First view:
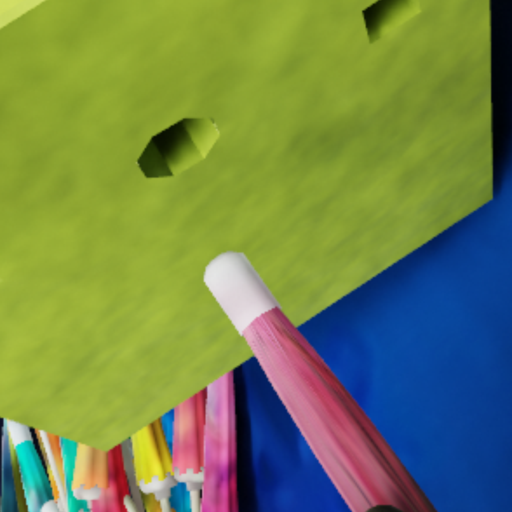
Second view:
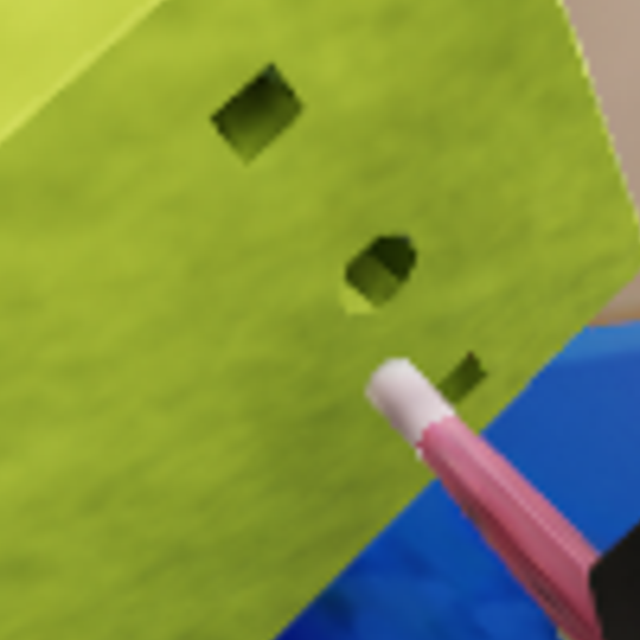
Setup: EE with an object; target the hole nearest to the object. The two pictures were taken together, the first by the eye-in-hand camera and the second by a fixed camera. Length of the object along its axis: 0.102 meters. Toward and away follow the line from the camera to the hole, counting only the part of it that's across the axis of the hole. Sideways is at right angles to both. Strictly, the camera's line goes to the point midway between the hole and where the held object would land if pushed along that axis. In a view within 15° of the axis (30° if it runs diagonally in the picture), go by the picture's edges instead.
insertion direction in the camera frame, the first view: [-0.51, -0.75, 0.44]
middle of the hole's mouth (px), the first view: [179, 148]
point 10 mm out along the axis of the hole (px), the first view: [224, 220]
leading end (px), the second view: [383, 373]
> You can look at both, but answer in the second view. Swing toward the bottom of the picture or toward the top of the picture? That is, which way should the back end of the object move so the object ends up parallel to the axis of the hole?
up
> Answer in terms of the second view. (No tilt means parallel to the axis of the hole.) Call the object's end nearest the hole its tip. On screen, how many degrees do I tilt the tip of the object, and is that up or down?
5°, down
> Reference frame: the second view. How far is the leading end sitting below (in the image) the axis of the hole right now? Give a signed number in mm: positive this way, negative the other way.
7
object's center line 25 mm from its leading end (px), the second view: [555, 566]
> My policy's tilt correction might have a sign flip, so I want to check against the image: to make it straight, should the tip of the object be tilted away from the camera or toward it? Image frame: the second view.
The tip should be tilted away from the camera.
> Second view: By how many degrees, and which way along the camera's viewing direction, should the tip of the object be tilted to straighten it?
3° away from the camera
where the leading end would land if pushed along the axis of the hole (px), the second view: [313, 310]
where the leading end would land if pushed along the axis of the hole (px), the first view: [175, 189]
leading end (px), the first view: [218, 259]
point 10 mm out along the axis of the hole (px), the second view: [446, 333]
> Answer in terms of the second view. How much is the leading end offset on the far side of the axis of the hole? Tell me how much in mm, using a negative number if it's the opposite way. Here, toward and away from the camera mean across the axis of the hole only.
-4
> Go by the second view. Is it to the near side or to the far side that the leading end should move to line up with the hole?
far side
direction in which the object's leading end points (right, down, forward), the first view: [-0.57, -0.75, 0.35]
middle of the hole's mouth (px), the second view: [378, 274]
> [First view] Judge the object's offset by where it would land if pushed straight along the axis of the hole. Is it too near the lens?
No
